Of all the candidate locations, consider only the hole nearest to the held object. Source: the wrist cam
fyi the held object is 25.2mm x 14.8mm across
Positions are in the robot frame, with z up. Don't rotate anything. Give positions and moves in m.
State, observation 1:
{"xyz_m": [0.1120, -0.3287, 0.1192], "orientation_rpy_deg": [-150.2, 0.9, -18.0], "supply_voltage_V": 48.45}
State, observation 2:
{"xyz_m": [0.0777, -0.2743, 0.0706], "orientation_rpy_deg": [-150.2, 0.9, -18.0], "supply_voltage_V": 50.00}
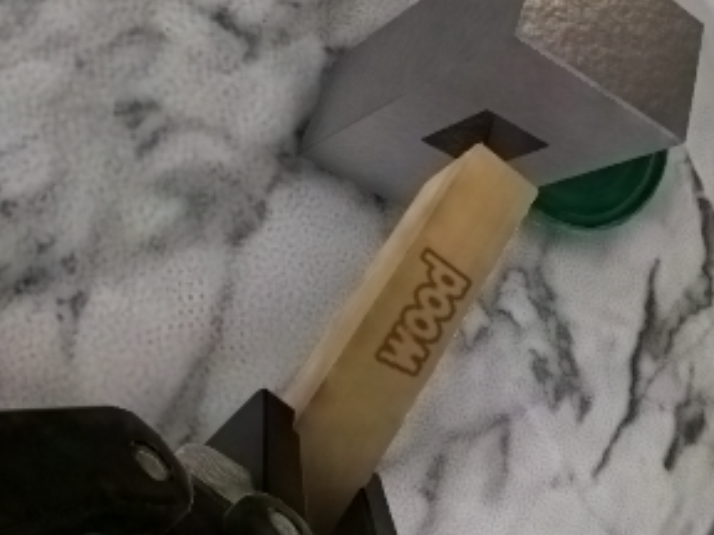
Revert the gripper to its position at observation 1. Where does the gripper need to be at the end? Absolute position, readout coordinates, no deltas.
[0.1120, -0.3287, 0.1192]
